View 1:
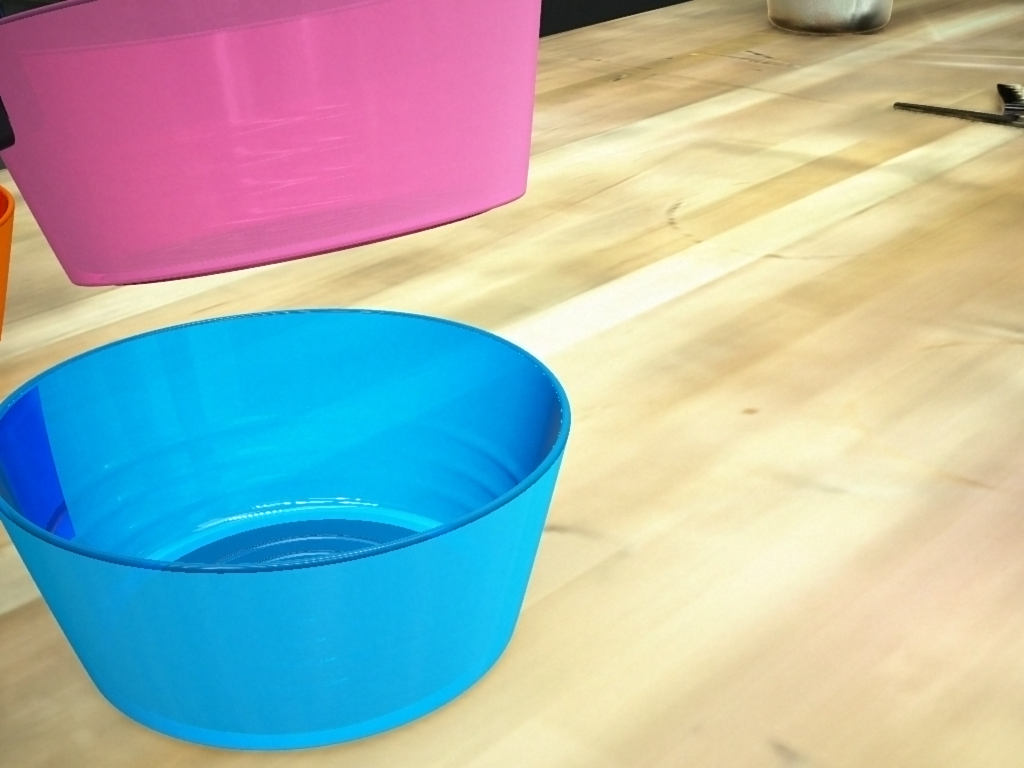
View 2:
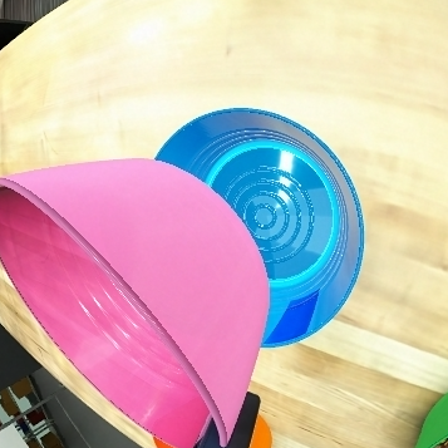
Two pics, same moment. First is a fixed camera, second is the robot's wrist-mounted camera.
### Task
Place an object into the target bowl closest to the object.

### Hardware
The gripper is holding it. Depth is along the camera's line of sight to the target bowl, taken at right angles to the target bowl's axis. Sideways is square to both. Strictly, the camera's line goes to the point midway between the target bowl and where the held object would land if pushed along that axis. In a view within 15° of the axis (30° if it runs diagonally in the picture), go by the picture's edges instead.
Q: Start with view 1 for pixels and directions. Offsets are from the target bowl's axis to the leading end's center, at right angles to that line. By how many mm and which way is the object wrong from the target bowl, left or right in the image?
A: 9 mm right
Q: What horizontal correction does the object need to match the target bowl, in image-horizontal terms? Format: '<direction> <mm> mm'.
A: left 9 mm
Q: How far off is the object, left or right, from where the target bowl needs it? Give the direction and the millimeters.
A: 9 mm right
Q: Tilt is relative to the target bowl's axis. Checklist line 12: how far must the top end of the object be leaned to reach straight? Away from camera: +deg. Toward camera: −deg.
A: -14°
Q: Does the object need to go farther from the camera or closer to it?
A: Closer to the camera, by 17 mm.
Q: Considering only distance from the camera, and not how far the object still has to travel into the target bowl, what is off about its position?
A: It is too far from the camera
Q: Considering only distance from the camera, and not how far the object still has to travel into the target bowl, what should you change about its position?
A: Move it closer to the camera
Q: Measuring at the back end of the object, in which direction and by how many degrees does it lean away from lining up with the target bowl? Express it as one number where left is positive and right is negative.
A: +7°
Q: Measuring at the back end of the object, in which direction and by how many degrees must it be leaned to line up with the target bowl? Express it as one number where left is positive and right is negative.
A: -7°
